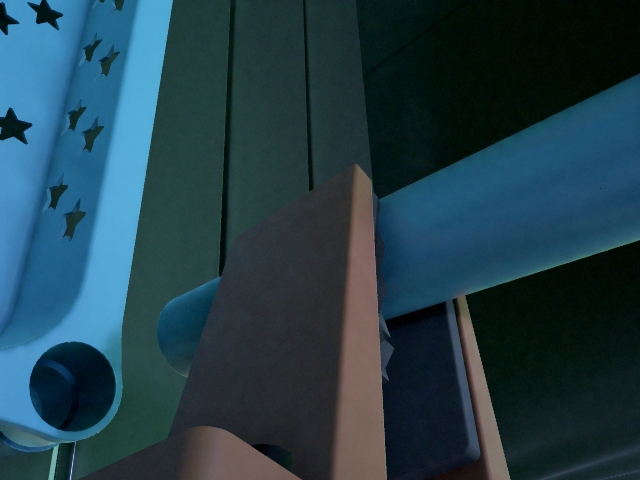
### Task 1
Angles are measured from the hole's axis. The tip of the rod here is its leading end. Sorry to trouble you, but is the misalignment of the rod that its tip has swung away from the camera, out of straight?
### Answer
No
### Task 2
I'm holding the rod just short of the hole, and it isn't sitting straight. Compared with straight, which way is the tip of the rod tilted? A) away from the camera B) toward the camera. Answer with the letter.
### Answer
B
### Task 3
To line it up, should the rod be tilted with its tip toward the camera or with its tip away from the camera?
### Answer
Tilt it 6° with its tip away from the camera.
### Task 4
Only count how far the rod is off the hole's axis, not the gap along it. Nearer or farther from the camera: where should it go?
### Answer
nearer
